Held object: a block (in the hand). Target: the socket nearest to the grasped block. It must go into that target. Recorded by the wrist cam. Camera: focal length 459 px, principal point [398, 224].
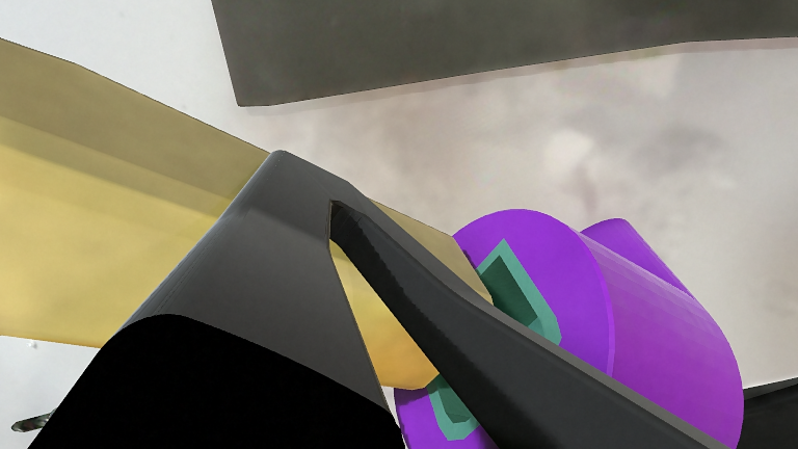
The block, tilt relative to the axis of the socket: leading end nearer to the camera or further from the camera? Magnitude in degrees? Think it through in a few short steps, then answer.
If it were straight, the block would be seen about 52° from end-on
It's seen about 44° from end-on
Its rear end leans 52 - 44 = 8° nearer to the camera, so its leading end points further from the camera
Answer: 8° further

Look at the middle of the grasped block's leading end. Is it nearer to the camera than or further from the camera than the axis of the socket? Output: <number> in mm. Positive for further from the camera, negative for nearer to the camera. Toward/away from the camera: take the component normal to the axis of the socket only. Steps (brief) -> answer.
Leading end at [436, 316], socket at [476, 340]
Gap along the axis ≈ 4.3 mm
Pushed straight in, it lands at [451, 321]
Its miss has a component of 30.0 px further from the camera
Scale that way ≈ 3.26 px/mm
Offset = 30.0 / 3.26 = 9.2 mm
Answer: 9.2

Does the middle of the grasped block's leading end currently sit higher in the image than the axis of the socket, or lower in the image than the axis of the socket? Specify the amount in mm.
2.2 mm higher

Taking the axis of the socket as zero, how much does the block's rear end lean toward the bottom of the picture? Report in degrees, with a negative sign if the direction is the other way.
2
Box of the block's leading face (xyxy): [382, 238, 505, 399]
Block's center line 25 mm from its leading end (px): [342, 289]
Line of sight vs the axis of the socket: 46°
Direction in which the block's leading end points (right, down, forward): [0.72, 0.32, 0.61]
